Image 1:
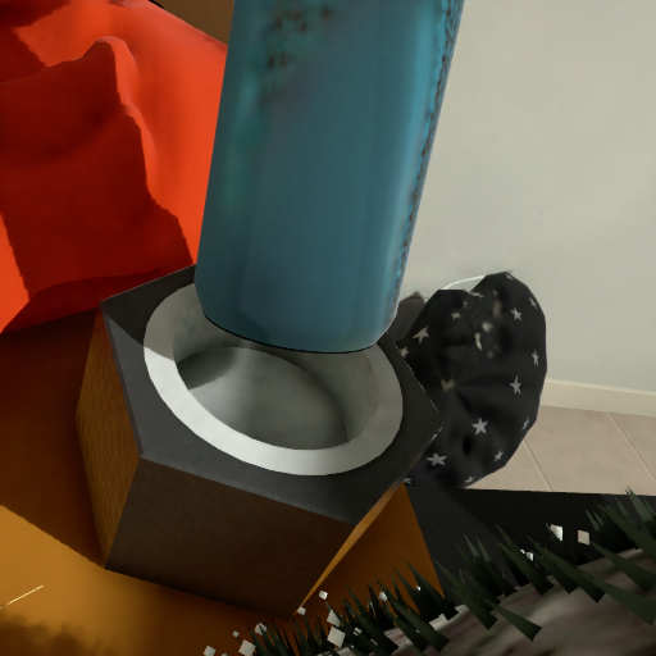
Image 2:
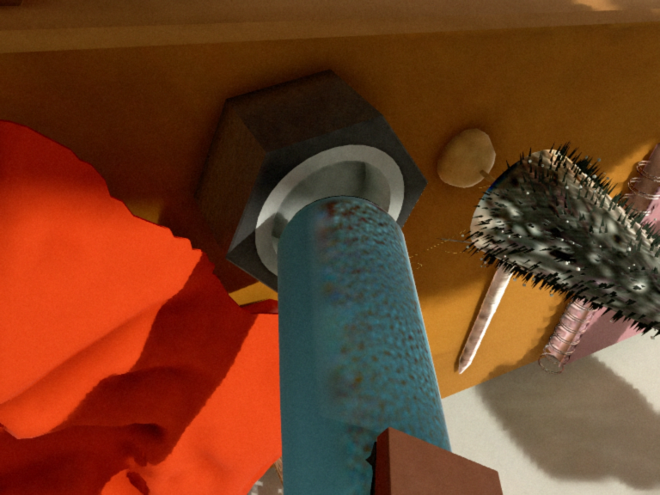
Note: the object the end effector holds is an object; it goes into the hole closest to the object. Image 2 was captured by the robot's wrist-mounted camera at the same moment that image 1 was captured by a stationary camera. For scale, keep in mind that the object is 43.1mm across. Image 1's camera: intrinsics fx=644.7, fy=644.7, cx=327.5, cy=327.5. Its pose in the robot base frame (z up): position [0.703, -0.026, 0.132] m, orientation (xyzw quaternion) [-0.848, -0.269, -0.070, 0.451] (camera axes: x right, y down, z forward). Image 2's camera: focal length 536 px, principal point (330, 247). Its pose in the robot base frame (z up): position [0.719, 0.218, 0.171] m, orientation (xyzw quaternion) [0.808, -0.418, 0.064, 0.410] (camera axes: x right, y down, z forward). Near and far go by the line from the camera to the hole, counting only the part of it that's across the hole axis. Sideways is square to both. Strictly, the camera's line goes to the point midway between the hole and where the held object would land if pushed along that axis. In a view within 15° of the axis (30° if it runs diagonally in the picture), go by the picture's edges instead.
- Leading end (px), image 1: (291, 321)
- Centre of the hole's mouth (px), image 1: (280, 363)
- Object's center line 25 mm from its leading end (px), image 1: (312, 207)
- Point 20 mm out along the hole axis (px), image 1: (311, 295)
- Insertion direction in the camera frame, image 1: [-0.36, 0.73, 0.58]
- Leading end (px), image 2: (339, 237)
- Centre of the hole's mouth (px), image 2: (333, 218)
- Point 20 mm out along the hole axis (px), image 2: (360, 253)
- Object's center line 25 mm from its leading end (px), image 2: (345, 292)
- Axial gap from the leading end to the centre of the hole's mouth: 10 mm
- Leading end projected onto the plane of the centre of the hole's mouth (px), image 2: (326, 221)
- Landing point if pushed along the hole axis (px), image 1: (276, 354)

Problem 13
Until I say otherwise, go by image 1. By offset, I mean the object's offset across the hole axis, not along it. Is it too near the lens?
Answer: No

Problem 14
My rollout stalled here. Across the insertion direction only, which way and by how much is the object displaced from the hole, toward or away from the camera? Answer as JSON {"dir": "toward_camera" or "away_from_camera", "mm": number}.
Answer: {"dir": "away_from_camera", "mm": 2}

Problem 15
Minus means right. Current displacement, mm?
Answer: 2 mm

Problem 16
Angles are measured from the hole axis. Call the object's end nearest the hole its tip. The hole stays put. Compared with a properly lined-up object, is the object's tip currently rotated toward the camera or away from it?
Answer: The tip is rotated 18° toward the camera.

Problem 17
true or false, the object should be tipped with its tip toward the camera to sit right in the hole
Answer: false

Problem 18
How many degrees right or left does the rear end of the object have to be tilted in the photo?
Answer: 13° right.
